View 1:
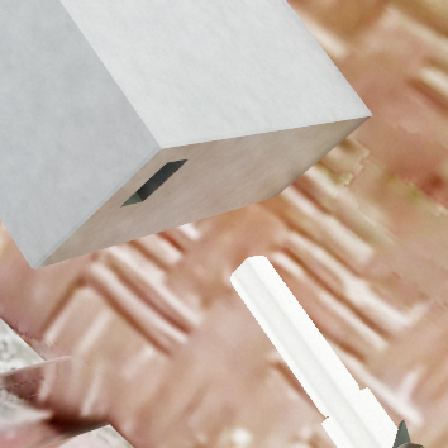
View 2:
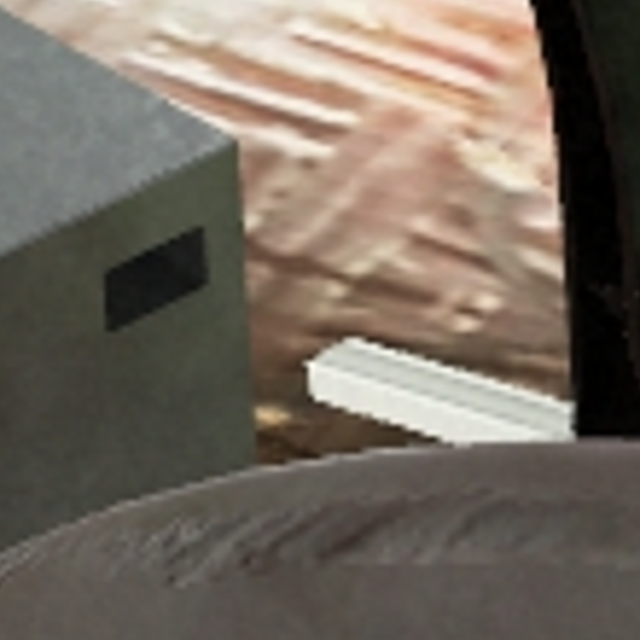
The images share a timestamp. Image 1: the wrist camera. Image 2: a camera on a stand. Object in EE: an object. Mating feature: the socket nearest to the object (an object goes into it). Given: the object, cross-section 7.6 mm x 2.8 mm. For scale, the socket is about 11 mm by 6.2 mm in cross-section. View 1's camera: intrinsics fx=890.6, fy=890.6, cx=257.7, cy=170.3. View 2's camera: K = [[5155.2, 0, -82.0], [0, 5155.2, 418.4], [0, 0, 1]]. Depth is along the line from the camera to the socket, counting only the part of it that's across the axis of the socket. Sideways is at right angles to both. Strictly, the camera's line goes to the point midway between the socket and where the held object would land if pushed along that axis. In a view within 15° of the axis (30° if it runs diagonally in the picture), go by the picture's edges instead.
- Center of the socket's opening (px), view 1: (154, 182)
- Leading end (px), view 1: (245, 265)
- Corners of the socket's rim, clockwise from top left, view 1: (119, 207), (166, 162), (189, 158), (143, 201)
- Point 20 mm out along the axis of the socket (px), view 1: (230, 295)
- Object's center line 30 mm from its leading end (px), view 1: (371, 444)
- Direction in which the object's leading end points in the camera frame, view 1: [-0.56, -0.74, 0.37]
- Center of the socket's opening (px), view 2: (155, 278)
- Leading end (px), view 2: (327, 366)
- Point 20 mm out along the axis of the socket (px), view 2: (313, 372)
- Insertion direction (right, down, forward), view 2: [-0.60, -0.40, 0.69]
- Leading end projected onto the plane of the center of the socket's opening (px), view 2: (189, 284)
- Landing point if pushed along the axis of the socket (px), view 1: (177, 167)
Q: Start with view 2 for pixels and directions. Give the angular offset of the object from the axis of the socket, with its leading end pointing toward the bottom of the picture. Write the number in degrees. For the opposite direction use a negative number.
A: 10.1
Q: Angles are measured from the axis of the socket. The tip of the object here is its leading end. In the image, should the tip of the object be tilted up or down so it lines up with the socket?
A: up
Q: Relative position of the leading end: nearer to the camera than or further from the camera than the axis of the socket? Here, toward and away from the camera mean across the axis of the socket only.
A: Further
